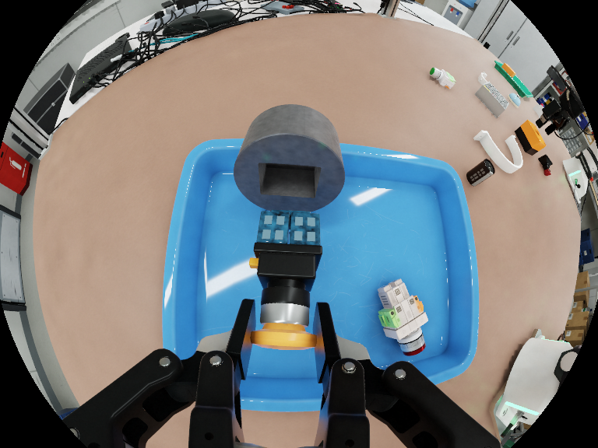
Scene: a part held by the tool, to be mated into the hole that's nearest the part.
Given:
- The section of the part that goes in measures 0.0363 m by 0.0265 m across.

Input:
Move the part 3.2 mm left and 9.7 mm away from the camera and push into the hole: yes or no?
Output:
No. That move goes the wrong way. Roll the part 2.2° clockwise, as seen from its back end. Move the part 3.2 mm left and 9.7 mm toward the camera. Then slide it straight in.

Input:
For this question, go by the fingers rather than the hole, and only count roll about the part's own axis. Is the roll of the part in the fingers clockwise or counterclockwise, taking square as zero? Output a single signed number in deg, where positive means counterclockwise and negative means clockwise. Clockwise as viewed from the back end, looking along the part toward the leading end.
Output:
1.8

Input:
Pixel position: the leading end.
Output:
(290, 217)

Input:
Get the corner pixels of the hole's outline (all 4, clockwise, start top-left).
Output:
(257, 162), (321, 167), (315, 198), (260, 194)

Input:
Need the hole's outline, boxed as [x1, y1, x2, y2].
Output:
[257, 162, 321, 198]

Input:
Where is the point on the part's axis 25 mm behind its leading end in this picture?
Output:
(288, 252)

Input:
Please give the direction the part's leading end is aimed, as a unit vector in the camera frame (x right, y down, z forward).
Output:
[0.03, -0.84, 0.55]

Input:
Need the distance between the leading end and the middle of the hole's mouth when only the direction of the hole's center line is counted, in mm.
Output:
22.6

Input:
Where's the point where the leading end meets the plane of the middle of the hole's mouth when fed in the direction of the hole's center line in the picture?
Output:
(292, 191)

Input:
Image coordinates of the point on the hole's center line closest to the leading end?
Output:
(286, 207)

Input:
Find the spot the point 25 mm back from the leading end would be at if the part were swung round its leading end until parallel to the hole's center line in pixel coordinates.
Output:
(288, 252)
